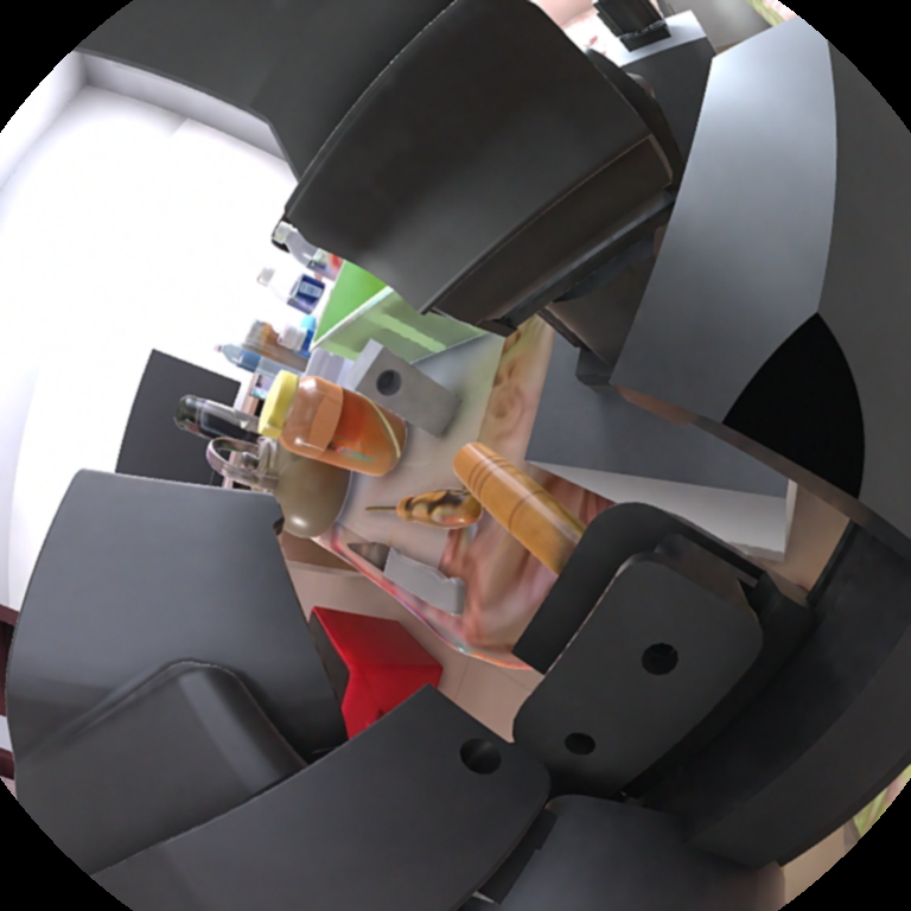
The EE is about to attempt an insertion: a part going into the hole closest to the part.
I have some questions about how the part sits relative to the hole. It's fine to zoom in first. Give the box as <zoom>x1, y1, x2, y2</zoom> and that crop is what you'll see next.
<zoom>230, 230, 590, 590</zoom>
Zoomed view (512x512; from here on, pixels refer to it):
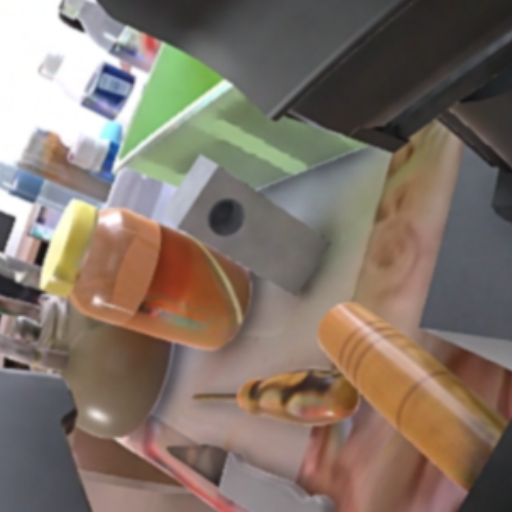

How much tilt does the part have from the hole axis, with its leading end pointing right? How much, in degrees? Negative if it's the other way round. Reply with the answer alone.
1

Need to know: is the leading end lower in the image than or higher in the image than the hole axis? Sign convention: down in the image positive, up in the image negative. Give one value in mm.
-7.3

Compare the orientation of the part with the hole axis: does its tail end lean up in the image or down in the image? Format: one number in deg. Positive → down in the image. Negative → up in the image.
-1

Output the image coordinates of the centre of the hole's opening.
[226, 217]

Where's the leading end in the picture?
[343, 328]

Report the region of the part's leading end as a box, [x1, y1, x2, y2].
[317, 301, 368, 354]

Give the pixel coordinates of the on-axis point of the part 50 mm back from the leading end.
[426, 402]

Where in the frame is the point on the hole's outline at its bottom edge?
[228, 235]

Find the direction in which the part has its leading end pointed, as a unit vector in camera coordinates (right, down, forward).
[-0.45, -0.42, 0.79]

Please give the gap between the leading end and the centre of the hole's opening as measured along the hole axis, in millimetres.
161.4 mm

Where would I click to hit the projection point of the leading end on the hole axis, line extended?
[371, 338]
